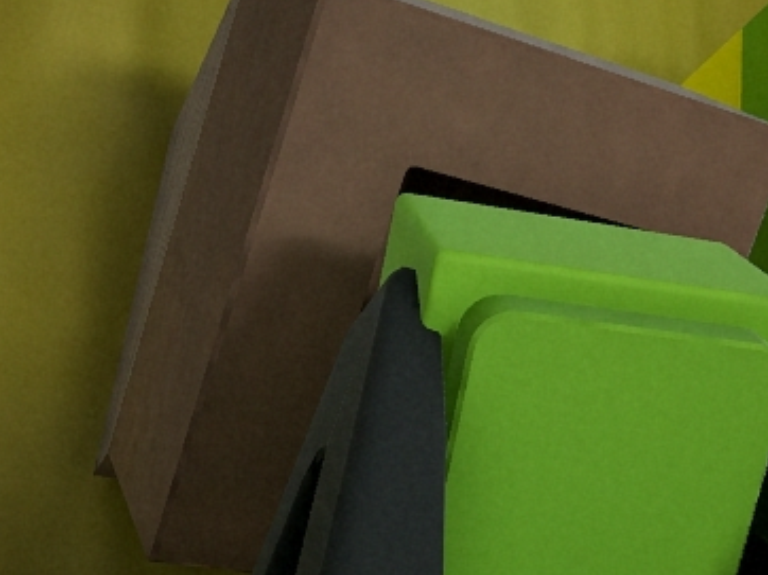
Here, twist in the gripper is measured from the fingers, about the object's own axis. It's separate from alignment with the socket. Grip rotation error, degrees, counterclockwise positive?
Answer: +6°

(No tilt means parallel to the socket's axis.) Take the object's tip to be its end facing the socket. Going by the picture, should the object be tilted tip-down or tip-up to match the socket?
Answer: tip-up

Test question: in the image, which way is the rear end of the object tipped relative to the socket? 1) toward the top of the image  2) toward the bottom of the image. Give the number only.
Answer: 1

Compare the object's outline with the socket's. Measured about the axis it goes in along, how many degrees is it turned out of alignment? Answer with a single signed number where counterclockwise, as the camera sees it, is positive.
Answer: +8 degrees

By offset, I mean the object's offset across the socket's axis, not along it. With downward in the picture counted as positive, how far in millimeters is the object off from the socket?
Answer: -5.4 mm

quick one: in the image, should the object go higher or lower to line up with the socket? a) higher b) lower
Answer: b

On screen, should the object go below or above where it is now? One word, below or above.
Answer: below

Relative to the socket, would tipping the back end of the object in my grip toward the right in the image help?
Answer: Yes

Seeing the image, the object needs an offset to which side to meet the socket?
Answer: The right

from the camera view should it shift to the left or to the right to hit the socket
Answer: to the right
